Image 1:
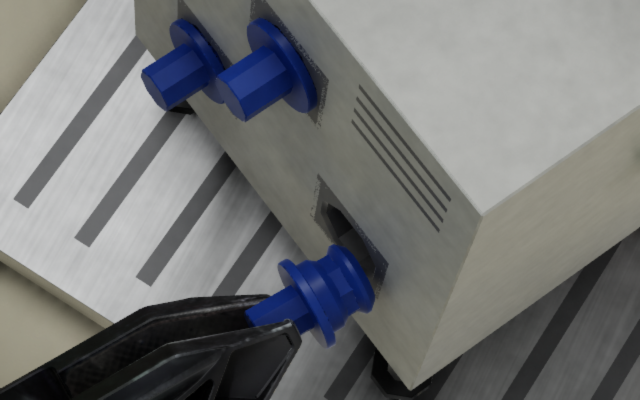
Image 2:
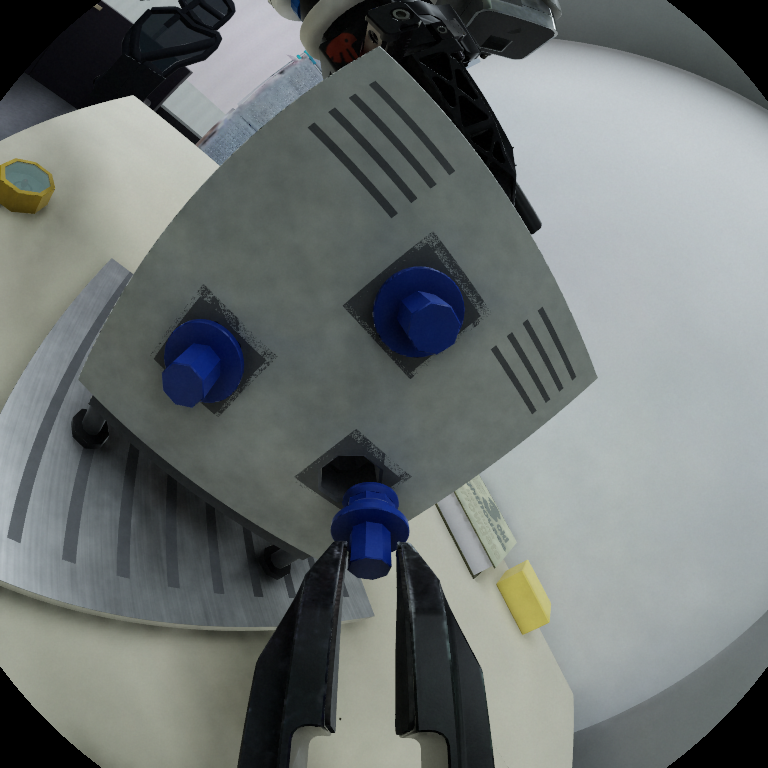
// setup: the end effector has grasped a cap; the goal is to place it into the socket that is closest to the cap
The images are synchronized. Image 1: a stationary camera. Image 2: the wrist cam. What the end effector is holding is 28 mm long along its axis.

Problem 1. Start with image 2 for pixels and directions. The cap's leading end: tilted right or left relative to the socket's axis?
Right
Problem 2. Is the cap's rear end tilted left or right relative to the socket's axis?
Left
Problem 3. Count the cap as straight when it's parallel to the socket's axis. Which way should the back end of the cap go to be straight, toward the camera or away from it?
Away from the camera, by 2.0°.
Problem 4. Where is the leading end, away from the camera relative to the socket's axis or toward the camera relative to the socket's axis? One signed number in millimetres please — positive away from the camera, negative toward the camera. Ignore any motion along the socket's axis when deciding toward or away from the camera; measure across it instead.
+6.0
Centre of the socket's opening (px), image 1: x=348, y=239
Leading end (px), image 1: x=359, y=273
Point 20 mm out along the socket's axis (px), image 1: x=279, y=286
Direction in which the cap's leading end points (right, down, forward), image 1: [0.86, -0.49, 0.17]
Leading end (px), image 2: x=370, y=498
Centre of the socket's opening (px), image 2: x=349, y=479
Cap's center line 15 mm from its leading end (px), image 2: x=369, y=533
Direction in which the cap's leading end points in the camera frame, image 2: [-0.02, -0.41, 0.91]
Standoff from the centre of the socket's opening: 3.3 mm
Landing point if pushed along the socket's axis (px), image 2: x=369, y=491
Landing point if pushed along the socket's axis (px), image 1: x=370, y=265
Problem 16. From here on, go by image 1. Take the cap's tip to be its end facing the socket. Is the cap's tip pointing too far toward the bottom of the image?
Yes
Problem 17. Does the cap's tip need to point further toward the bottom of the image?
No
